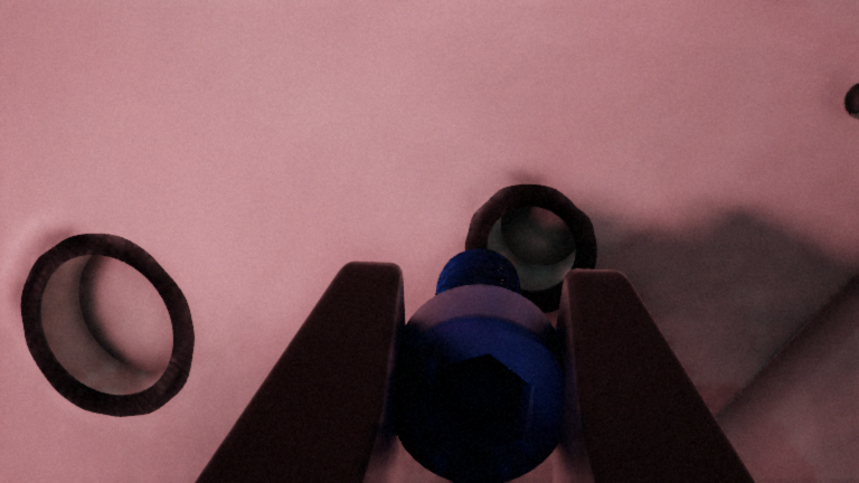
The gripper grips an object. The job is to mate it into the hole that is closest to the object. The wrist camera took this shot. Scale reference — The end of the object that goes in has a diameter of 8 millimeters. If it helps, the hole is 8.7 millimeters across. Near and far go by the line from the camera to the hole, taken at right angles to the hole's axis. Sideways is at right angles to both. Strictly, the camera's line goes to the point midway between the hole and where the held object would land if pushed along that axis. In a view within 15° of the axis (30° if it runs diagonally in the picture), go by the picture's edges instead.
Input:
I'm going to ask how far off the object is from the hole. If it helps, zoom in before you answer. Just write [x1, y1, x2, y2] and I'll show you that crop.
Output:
[280, 130, 610, 460]
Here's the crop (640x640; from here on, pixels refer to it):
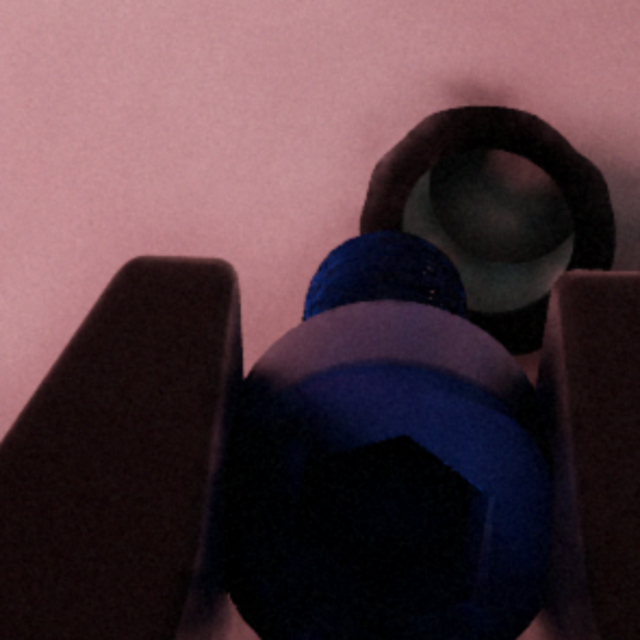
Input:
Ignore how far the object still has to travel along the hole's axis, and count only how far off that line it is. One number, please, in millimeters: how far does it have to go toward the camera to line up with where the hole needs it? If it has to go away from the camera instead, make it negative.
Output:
+5 mm
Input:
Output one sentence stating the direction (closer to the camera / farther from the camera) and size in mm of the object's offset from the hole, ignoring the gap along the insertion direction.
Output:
The object is 5 mm farther from the camera.
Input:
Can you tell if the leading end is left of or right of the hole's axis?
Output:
Left
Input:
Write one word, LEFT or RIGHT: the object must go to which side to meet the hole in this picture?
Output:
RIGHT
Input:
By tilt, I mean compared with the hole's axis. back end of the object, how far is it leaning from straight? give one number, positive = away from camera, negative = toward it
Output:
-5°
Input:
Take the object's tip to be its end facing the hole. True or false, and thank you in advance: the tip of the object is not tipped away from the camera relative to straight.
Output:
False
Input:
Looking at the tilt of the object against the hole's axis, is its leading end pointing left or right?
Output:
Left
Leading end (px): (386, 304)
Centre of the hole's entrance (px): (486, 233)
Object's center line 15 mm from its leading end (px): (386, 406)
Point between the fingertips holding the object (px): (361, 346)
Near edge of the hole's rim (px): (526, 158)
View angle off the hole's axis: 16°
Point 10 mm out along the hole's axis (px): (461, 289)
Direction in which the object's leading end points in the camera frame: [0.05, -0.24, 0.97]
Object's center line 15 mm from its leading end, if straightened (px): (326, 408)
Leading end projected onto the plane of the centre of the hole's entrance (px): (395, 288)
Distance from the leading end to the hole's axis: 6 mm
